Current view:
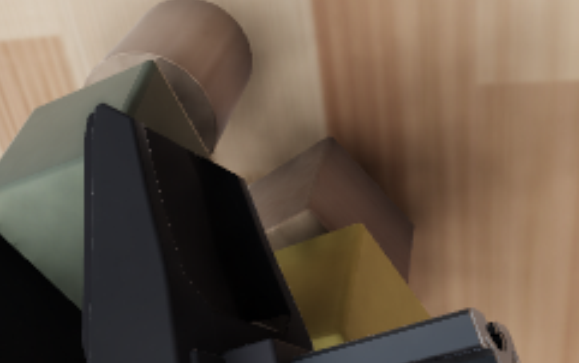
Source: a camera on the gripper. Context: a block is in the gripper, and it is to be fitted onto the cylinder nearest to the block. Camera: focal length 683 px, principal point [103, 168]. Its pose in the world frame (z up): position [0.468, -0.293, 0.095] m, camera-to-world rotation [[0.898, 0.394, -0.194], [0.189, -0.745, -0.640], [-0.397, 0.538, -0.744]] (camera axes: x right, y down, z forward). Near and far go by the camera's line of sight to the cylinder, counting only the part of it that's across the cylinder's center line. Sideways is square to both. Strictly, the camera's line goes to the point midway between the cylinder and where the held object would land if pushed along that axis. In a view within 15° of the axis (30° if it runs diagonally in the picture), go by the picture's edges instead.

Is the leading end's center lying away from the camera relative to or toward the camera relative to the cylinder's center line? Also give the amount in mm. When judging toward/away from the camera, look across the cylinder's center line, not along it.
Toward, 0.3 mm

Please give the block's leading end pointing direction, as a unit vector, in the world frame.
[-0.14, 0.01, -0.99]

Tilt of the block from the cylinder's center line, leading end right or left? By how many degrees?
Left, 8 degrees

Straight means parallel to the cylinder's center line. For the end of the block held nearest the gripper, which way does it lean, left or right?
right

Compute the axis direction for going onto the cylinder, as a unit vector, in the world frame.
[0.00, 0.00, -1.00]

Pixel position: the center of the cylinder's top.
[145, 121]

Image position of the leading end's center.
[128, 145]

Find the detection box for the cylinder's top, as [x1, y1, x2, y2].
[79, 52, 216, 183]

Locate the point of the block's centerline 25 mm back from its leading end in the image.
[89, 238]

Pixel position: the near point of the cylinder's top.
[182, 69]

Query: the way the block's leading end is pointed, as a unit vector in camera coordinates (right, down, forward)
[0.27, -0.60, 0.76]

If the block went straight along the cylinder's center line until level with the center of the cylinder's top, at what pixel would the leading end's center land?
[146, 121]
